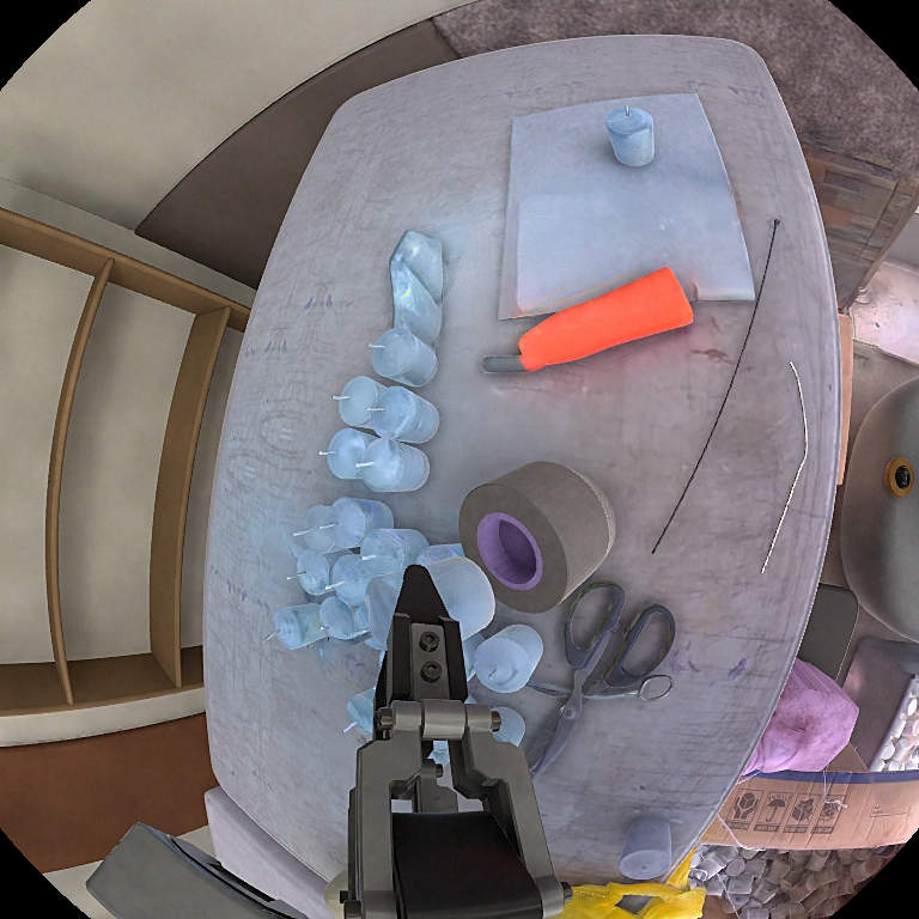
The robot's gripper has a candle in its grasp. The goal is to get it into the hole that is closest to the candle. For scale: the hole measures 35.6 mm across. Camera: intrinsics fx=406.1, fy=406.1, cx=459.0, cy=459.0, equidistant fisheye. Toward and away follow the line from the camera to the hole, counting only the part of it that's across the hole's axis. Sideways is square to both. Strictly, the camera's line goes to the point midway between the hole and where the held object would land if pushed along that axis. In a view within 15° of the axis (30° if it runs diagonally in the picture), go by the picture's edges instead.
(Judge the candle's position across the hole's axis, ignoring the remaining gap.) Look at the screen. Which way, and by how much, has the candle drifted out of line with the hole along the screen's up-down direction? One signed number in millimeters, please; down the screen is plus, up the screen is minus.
+5.5 mm
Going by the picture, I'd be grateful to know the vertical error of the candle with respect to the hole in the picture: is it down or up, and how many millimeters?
Down, 5.5 mm
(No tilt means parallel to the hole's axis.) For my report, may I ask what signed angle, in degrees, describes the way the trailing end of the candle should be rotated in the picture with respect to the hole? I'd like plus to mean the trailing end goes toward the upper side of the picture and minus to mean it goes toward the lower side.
-8°
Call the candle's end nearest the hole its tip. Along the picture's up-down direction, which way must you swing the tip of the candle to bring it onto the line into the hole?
Upward
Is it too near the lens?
Yes
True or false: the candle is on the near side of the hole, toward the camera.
True
